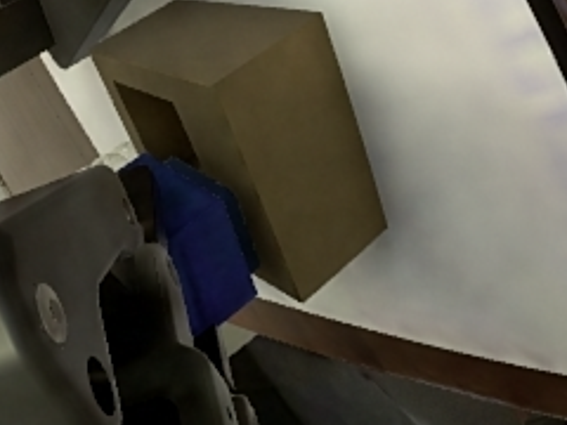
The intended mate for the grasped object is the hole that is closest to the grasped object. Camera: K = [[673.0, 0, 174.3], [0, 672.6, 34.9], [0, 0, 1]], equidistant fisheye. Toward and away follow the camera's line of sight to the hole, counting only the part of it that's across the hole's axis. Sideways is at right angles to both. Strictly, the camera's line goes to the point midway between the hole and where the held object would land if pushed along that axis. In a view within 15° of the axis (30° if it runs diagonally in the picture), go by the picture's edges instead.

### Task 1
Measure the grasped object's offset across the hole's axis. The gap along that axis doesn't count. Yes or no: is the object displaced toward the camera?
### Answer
Yes

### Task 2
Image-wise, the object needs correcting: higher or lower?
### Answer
Higher

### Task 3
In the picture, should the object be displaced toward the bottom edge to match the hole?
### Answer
No

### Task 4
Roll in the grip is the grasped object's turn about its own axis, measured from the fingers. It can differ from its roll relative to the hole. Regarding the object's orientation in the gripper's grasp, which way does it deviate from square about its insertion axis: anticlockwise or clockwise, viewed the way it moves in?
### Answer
Clockwise

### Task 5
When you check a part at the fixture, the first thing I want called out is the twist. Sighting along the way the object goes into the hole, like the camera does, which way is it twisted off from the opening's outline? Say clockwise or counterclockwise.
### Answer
clockwise

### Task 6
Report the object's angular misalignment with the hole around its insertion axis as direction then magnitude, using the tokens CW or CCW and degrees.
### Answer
CW 6.6

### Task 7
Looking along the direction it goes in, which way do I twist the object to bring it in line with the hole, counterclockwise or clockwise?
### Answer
Twist it 6.6° counterclockwise.
